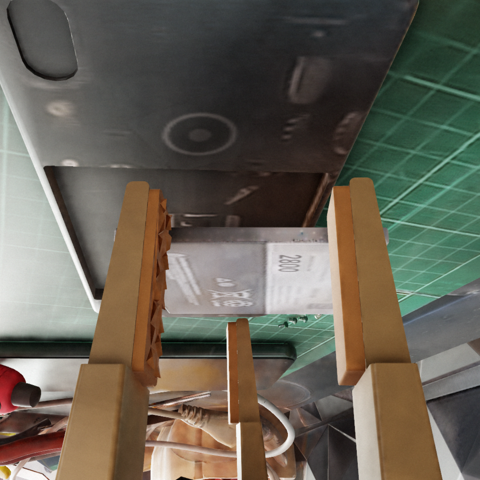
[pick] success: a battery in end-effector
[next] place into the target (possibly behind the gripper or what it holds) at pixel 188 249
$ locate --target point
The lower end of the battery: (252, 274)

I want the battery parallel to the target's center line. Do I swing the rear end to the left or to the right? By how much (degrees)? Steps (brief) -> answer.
Leading end at (252, 274)
10 mm back along its center line: (252, 309)
If it were straight, that would be at (254, 308)
The difference has a component of 1.7 px to the left
At about 3.65 px/mm, that's 1.7 / 3.65 = 0.5 mm
Its rear end leans asin(0.5 / 10) = 3° that way, so its leading end points to the right
So: 3° right

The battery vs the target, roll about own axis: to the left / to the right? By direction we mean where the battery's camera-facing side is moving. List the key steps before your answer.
Across its leading end, its midline runs from (148, 273) to (358, 274)
Matched to the target, that would run from (146, 269) to (355, 278)
So it's rolled about 8° to the left
So: Left

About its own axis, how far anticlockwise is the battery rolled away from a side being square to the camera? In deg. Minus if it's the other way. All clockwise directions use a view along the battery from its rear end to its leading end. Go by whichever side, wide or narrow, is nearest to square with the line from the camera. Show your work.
Across its leading end, its midline runs from (148, 273) to (358, 274)
Square to the camera, that would run from (147, 273) to (358, 275)
So it's rolled about 1° anticlockwise
So: 1

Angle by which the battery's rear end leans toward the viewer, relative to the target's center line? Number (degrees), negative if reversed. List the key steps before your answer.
If it were straight, the battery would be seen about 67° from end-on
It's seen about 74° from end-on
Its rear end leans 74 - 67 = 7° away from the viewer, so its leading end points toward the viewer
So: -7

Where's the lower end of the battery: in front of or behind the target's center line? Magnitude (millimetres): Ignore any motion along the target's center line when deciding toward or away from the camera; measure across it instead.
3.1 mm behind

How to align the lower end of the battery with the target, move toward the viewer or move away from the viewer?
Toward

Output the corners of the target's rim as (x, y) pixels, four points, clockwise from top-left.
(41, 165), (333, 172), (275, 300), (94, 299)

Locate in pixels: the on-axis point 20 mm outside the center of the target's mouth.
(187, 318)

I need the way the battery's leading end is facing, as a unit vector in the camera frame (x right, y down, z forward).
[0.02, -0.95, 0.33]

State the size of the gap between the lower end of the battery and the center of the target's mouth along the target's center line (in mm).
6.5

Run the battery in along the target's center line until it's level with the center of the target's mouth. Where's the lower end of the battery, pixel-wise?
(251, 253)
